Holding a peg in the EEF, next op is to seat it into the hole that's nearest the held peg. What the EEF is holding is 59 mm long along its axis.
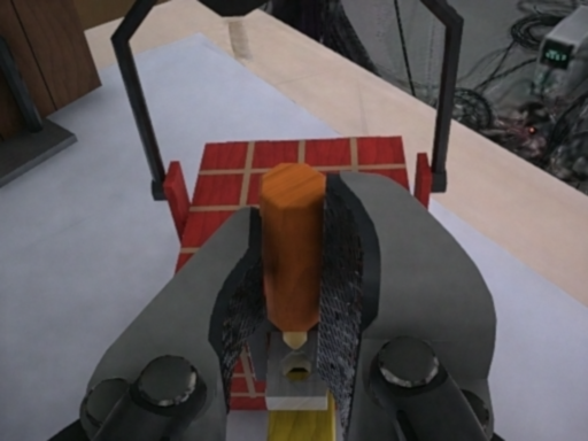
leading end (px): [295, 343]
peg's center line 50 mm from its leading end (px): [293, 214]
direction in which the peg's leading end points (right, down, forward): [0.01, 0.68, 0.73]
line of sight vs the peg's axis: 31°
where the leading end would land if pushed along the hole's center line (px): [297, 358]
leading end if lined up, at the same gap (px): [295, 352]
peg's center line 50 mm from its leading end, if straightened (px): [278, 206]
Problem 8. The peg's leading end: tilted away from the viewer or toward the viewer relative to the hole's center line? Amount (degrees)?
away, 3°
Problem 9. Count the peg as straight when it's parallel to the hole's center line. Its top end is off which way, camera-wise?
Toward the camera.
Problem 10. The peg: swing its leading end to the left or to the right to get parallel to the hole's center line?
right
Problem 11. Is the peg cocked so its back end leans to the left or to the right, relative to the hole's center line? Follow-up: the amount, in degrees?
right, 3°
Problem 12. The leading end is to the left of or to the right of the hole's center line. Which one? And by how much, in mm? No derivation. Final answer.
right, 0.4 mm
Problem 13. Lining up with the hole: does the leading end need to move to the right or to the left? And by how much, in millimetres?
left, 0.4 mm
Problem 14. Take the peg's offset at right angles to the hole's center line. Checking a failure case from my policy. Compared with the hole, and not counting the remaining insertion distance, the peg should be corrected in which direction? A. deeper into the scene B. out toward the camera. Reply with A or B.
B
